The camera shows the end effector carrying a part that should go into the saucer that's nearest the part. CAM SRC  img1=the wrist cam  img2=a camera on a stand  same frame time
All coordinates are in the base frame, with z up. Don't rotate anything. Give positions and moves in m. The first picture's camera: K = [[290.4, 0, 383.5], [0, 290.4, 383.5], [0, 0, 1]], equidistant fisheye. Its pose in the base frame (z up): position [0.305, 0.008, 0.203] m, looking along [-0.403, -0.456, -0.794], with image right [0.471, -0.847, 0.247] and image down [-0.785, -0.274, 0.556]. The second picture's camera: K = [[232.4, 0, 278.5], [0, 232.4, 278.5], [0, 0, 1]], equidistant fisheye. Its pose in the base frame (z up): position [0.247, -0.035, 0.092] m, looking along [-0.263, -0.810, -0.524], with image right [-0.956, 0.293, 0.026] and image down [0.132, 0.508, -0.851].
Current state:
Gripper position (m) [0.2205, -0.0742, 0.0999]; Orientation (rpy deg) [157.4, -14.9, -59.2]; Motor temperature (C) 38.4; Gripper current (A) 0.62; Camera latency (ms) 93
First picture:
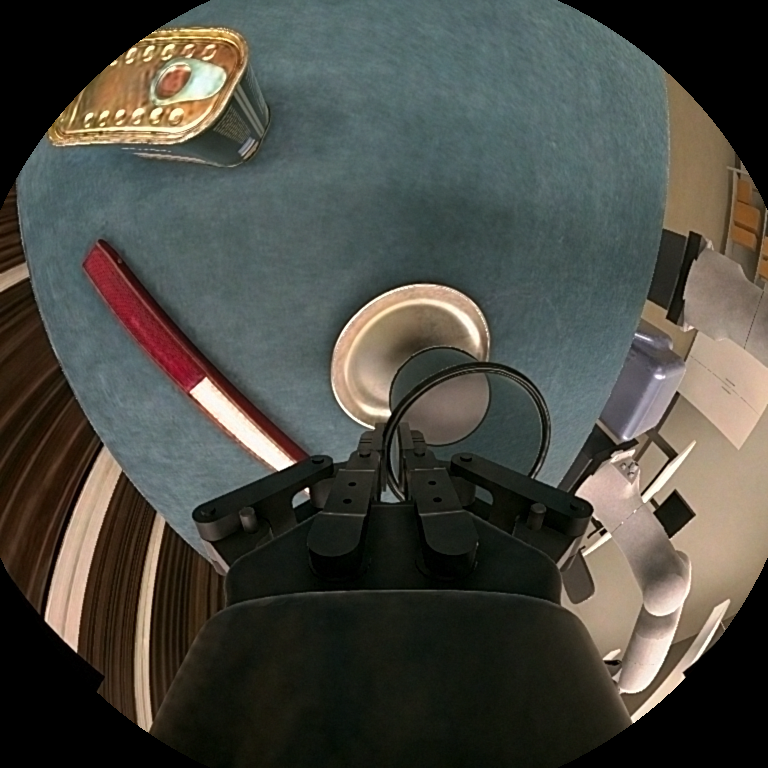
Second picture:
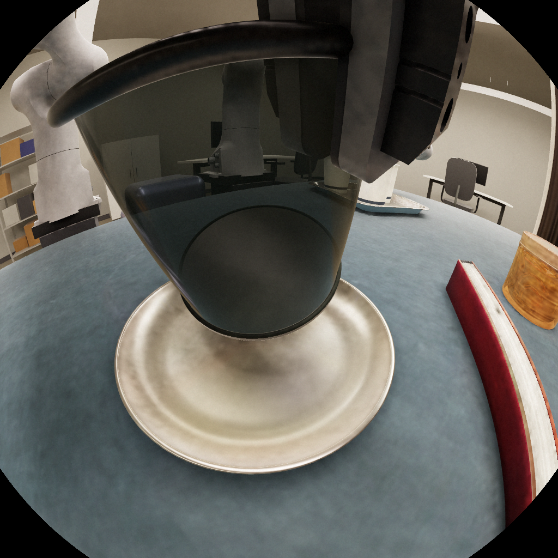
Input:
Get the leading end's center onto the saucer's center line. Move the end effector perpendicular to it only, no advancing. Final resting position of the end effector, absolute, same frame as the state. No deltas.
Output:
[0.2289, -0.0539, 0.0999]
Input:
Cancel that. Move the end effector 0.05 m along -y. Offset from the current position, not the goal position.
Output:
[0.0000, -0.0500, 0.0000]
